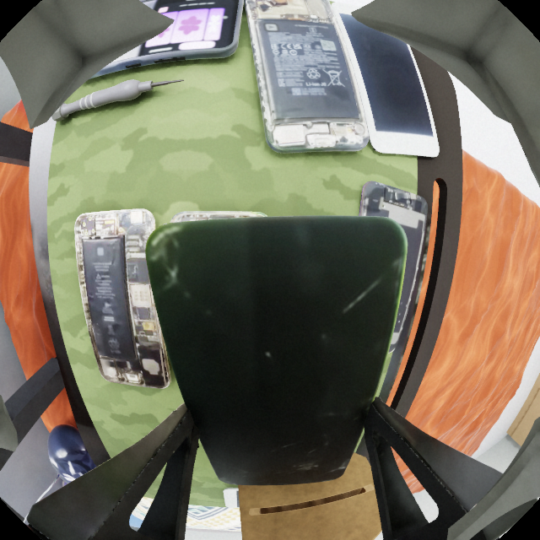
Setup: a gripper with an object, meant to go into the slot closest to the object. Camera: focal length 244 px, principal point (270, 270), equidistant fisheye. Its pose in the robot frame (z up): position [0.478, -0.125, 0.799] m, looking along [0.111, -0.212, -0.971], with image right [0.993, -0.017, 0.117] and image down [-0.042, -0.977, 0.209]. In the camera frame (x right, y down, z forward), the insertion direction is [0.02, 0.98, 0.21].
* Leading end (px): (281, 483)
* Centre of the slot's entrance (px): (314, 503)
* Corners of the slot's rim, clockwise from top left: (259, 508), (364, 486), (366, 491), (260, 514)
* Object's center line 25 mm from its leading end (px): (281, 468)
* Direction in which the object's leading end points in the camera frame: [0.03, 0.95, 0.31]
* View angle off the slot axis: 24°
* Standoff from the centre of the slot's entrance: 30 mm
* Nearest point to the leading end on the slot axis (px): (320, 485)
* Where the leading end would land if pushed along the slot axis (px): (280, 500)
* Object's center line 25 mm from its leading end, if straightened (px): (281, 464)

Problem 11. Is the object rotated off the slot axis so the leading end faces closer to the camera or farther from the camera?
Farther

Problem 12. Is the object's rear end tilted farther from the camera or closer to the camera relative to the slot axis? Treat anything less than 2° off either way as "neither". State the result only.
Closer

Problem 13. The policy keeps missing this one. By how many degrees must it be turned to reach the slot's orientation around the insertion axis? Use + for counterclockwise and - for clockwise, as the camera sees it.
7°

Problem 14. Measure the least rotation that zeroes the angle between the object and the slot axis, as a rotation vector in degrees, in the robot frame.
[-6, 0, -2]

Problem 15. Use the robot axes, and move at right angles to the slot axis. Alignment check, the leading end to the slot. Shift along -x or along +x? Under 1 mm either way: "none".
+x

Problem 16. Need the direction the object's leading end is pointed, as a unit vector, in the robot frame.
[0.03, -0.99, -0.10]

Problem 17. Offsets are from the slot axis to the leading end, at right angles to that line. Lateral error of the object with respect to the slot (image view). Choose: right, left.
Left

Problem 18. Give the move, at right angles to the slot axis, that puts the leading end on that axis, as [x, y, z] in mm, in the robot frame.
[22.6, 0.0, 6.6]
